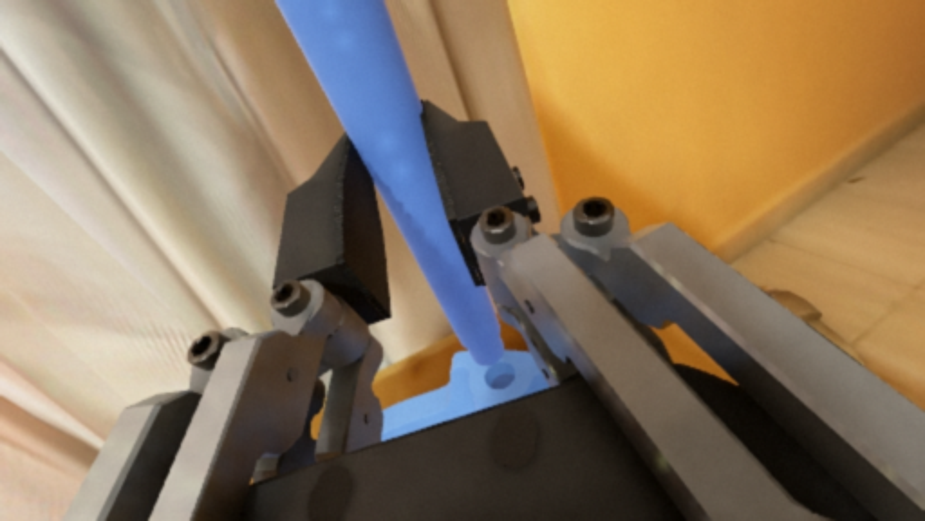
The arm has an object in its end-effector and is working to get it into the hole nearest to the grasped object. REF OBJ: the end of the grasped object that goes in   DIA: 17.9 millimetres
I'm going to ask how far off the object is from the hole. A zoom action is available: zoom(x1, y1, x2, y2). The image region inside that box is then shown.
zoom(360, 240, 600, 480)
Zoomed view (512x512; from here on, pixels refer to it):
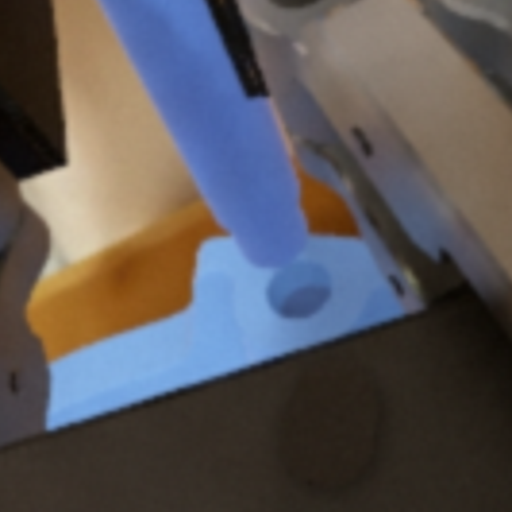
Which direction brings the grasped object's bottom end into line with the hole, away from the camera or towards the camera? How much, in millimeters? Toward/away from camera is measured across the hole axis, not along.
Away, 6.5 mm
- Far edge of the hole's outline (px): x=287, y=263
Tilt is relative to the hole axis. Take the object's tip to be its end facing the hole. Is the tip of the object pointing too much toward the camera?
No
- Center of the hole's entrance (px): x=299, y=288
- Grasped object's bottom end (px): x=273, y=236
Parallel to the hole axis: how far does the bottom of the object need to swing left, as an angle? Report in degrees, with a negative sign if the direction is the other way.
0
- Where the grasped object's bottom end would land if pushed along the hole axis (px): x=305, y=307
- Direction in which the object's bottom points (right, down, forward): [0.26, 0.64, 0.72]
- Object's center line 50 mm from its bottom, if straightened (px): x=206, y=88
